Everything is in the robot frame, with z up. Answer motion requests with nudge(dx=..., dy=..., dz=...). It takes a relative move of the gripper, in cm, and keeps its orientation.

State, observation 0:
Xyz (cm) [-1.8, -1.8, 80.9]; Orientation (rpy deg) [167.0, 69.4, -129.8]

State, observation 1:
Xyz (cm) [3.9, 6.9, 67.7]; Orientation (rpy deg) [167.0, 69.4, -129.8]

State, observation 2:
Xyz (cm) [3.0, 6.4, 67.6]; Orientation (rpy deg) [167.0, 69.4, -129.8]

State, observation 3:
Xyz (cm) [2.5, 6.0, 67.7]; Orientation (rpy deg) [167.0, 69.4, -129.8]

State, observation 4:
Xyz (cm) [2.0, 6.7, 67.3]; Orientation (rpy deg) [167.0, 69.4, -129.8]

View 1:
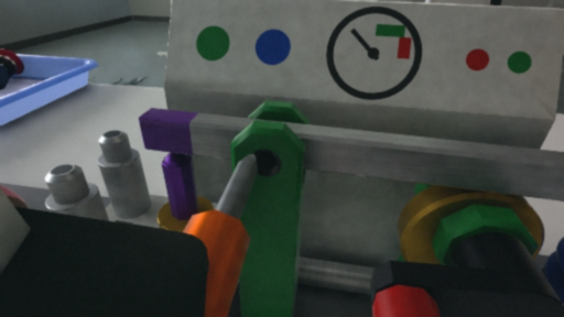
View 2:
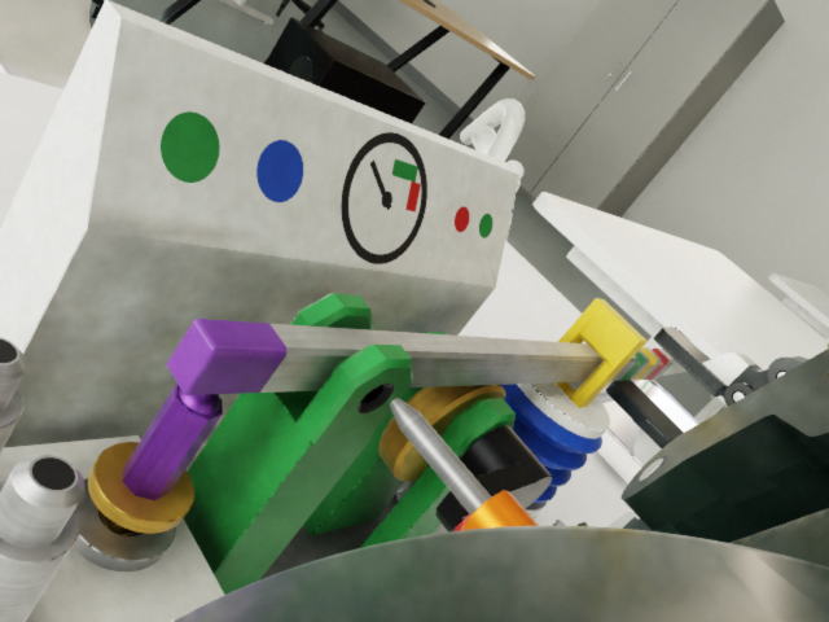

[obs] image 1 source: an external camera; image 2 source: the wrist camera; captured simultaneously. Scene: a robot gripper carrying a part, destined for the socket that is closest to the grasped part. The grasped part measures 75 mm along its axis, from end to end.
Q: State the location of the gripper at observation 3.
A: [2.5, 6.0, 67.7]
